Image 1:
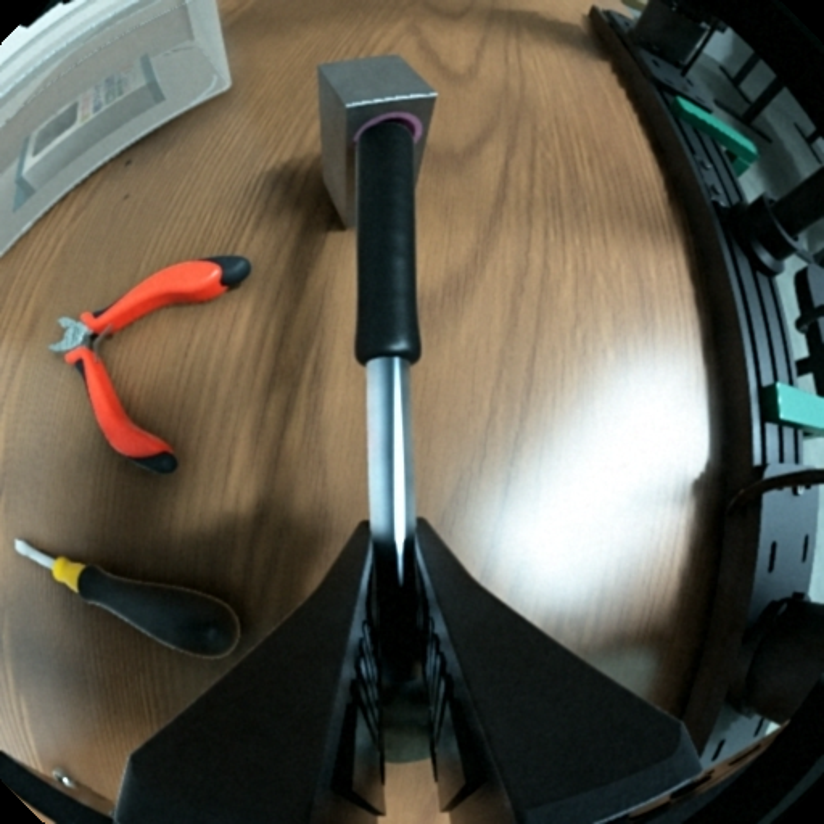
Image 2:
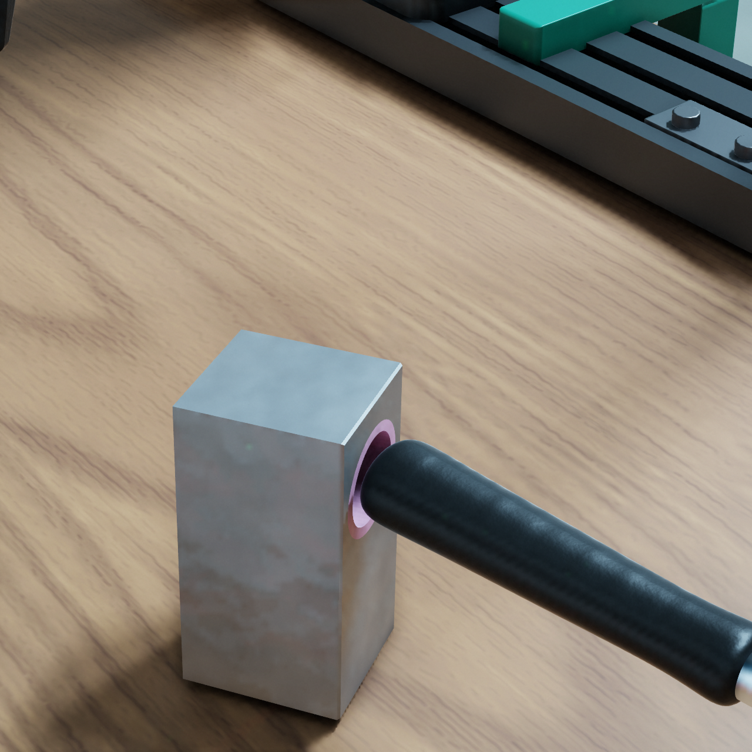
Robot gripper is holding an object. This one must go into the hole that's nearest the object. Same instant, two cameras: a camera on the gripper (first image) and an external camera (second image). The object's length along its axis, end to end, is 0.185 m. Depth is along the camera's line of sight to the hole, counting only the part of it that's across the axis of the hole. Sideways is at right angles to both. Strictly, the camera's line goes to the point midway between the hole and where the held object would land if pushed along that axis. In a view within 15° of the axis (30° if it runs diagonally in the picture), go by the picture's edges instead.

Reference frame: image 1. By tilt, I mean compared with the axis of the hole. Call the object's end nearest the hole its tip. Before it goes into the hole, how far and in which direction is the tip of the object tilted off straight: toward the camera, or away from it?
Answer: 10° away from the camera
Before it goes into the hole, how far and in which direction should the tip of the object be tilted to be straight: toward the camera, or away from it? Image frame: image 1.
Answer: 10° toward the camera
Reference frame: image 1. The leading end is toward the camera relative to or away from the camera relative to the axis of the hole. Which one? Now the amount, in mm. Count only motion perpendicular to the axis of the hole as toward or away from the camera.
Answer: Toward, 5 mm
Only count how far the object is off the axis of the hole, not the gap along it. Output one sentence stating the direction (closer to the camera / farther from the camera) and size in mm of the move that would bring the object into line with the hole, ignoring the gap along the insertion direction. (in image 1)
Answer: Move it 5 mm farther from the camera.
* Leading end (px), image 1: (385, 135)
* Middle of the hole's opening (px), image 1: (388, 137)
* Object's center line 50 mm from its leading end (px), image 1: (385, 246)
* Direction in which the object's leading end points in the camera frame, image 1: [-0.03, -0.98, 0.18]
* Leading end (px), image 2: (384, 473)
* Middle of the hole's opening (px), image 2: (372, 479)
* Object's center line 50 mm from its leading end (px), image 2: (590, 585)
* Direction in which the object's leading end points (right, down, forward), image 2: [-0.74, -0.37, 0.56]
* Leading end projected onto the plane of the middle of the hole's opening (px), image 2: (367, 469)
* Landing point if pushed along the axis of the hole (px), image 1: (382, 130)
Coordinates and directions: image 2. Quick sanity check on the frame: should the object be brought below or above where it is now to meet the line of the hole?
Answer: Below
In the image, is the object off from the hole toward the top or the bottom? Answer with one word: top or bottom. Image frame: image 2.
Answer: top
